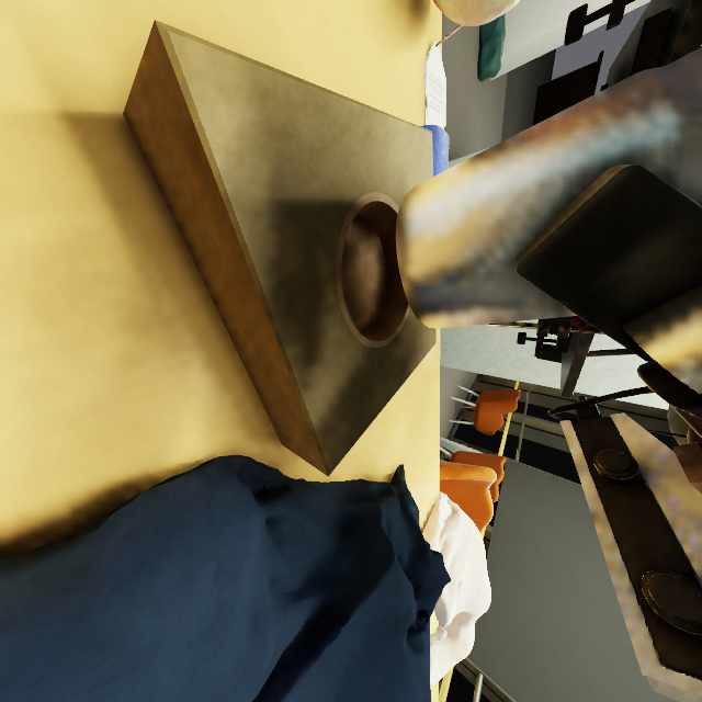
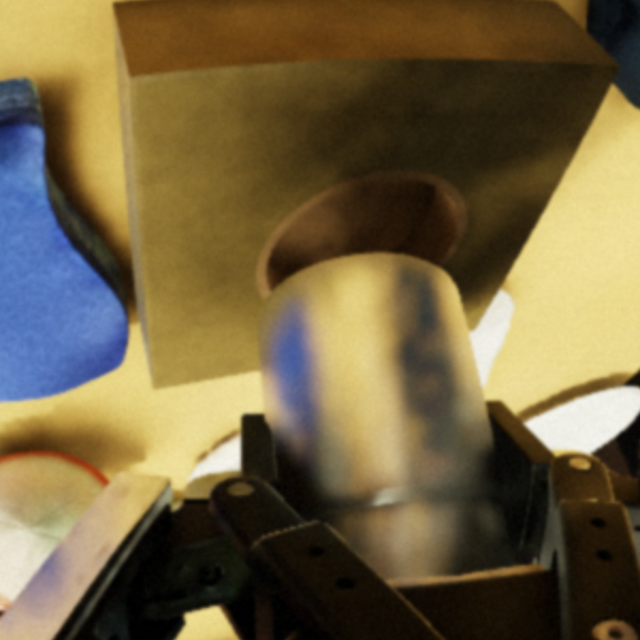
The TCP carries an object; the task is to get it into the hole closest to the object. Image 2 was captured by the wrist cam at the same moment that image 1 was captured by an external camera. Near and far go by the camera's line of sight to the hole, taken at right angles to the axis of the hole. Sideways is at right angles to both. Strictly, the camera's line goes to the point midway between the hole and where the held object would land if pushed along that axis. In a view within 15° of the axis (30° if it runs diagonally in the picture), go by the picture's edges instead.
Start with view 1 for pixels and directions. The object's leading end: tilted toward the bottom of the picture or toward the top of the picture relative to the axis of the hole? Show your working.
Leading end at [417, 266]
50 mm back along its center line: [589, 218]
If it were straight, that would be at [589, 252]
The difference has a component of 37.8 px toward the top of the picture
At about 4.03 px/mm, that's 37.8 / 4.03 = 9.4 mm
Its rear end leans asin(9.4 / 50) = 11° that way, so its leading end points toward the bottom of the picture
Final answer: Down

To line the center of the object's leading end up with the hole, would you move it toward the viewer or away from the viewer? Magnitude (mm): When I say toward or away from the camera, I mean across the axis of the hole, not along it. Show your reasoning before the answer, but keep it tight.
View 1: leading end at [417, 266], hole at [384, 277]
View 2: leading end at [355, 297], hole at [364, 253]
Let g be the gap along the axis, d the offset away from view 1's camera, and s the offset downward in view 1
s ≈ -3.5 mm
In view 1 it looks 13.6 mm out along the axis: 0.86 g + 0.52 d + 0.01 s = 13.6
In view 2 it looks 9.4 mm out along the axis: 0.82 g - 0.36 d - 0.44 s = 9.4
Solving: g = 12.2 mm, d = 6.0 mm
Final answer: Toward, 6.0 mm

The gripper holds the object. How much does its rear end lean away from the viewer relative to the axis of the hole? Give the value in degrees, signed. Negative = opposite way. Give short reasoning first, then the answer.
If it were straight, the object would be seen about 66° from end-on
It's seen about 73° from end-on
Its rear end leans 73 - 66 = 7° away from the viewer, so its leading end points toward the viewer
Final answer: +7
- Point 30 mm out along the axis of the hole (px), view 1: [458, 273]
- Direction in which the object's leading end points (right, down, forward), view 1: [-0.82, 0.06, 0.58]
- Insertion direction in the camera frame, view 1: [-0.78, -0.15, 0.61]
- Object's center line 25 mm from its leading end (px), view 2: [370, 386]
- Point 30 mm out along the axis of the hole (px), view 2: [405, 344]
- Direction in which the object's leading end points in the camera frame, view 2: [-0.08, -0.92, 0.38]
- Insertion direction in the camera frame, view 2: [-0.24, -0.83, 0.50]
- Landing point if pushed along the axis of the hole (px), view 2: [340, 261]
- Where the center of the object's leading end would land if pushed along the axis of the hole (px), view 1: [391, 268]

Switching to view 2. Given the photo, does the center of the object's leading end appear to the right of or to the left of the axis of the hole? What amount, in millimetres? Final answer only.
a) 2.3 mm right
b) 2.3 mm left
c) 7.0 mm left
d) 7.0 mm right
c

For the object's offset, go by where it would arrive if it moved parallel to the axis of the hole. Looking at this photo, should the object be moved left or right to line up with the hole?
It should be moved right.
